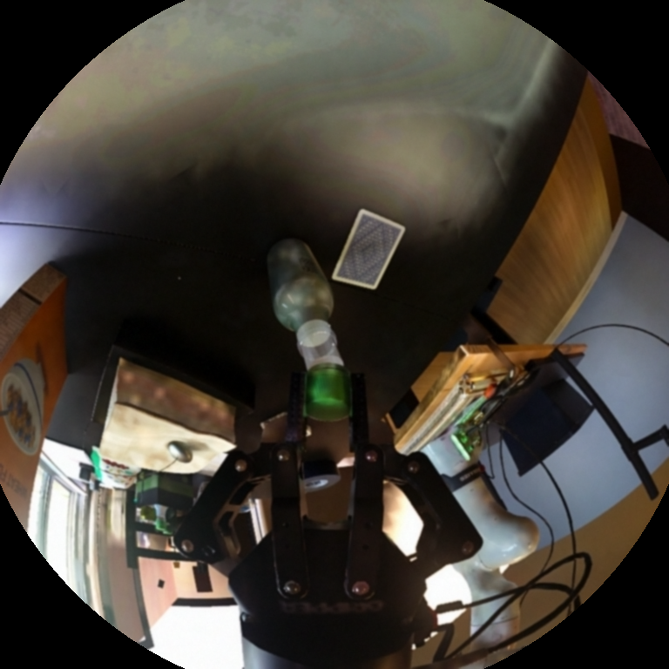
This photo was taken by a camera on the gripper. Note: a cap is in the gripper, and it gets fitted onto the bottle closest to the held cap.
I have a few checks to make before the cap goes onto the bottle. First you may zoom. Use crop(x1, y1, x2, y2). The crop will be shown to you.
crop(270, 330, 370, 430)
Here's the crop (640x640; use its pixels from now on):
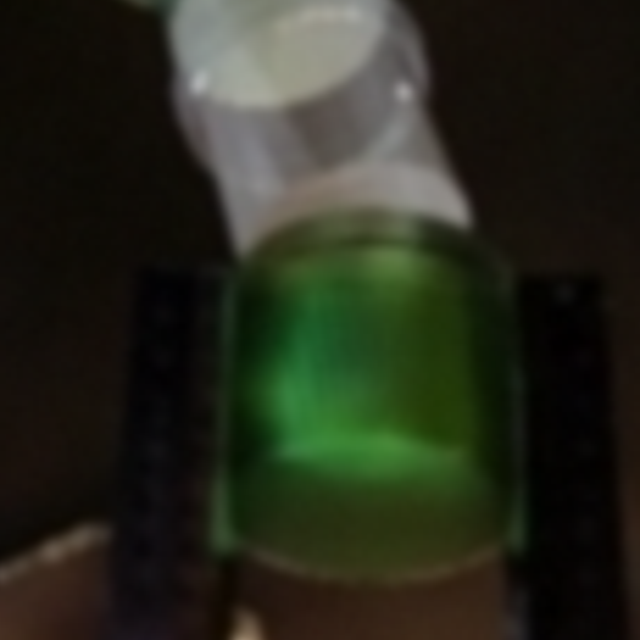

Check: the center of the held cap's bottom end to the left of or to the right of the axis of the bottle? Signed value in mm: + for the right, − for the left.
0.0

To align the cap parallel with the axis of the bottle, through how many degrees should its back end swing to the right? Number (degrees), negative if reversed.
17

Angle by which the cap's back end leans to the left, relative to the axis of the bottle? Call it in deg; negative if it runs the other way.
17

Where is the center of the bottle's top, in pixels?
(358, 247)

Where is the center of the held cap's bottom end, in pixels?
(374, 293)

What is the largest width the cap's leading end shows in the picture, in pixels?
284 px

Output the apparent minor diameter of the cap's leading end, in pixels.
164 px

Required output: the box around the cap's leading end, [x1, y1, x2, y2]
[232, 205, 516, 369]

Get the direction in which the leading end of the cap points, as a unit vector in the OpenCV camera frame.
[0.00, -0.71, 0.70]

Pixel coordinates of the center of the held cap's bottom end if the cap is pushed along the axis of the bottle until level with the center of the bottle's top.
(363, 262)

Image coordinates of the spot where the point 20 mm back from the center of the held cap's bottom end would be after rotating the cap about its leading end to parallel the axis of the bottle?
(439, 476)
